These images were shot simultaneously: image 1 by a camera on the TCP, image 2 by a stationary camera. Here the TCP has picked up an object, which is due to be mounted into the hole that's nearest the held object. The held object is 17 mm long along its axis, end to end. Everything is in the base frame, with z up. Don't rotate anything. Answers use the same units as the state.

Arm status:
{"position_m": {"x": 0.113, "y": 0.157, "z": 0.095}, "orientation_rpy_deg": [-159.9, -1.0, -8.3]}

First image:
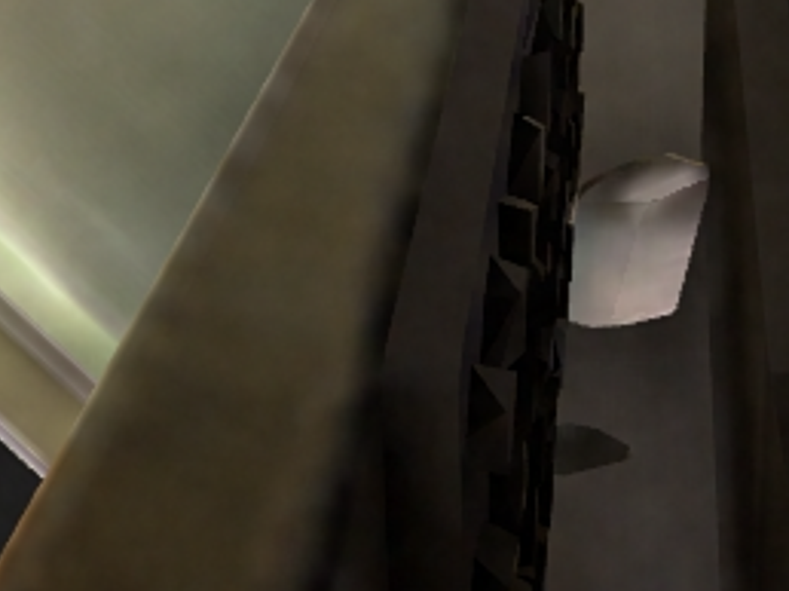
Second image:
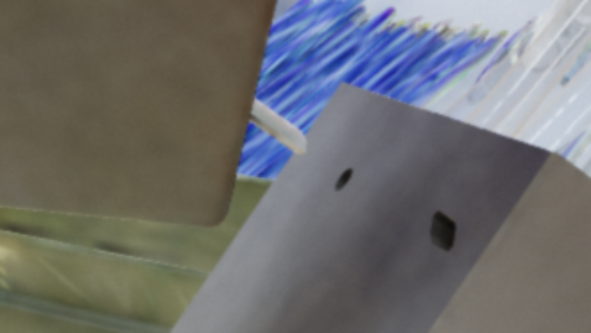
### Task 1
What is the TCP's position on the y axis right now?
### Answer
0.157 m
